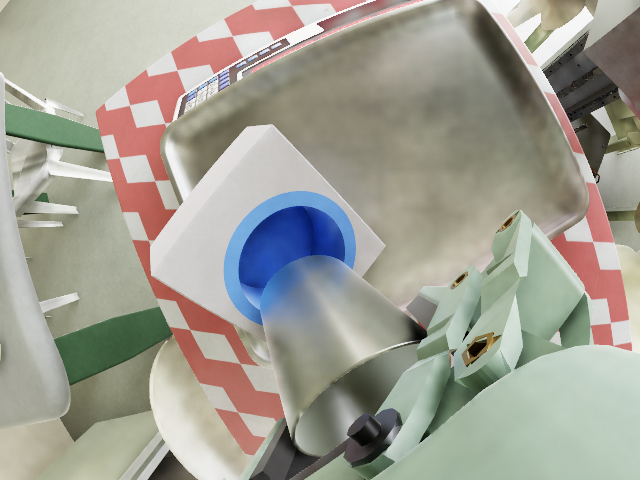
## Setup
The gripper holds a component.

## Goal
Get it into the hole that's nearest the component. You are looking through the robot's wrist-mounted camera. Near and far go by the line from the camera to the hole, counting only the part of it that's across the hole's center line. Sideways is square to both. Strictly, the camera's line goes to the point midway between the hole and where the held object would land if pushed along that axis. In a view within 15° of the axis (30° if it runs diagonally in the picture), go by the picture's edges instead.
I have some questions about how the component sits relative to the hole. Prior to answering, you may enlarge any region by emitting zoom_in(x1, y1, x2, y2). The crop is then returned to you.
zoom_in(120, 110, 480, 470)
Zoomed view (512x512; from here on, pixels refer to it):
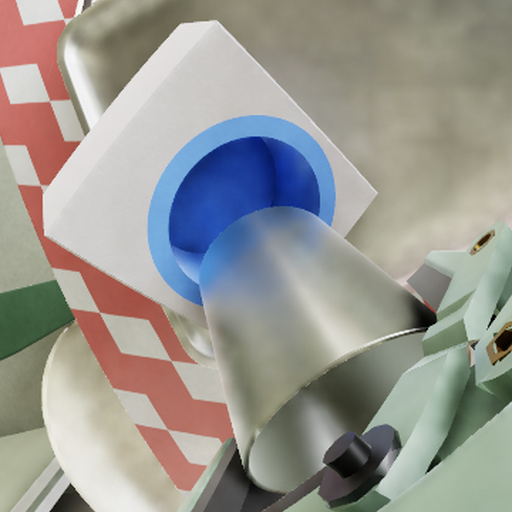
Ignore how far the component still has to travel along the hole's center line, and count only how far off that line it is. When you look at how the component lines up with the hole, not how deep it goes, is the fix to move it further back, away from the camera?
No
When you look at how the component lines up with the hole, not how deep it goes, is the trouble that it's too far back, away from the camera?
Yes
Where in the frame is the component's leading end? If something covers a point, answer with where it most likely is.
(269, 269)
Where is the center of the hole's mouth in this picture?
(249, 219)
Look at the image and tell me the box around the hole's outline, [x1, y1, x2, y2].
[168, 136, 320, 293]
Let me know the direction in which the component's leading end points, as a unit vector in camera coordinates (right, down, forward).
[-0.37, -0.41, 0.83]
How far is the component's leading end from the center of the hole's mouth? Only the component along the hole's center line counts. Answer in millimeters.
9.0 mm
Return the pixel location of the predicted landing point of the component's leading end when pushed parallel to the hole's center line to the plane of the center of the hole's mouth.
(258, 259)
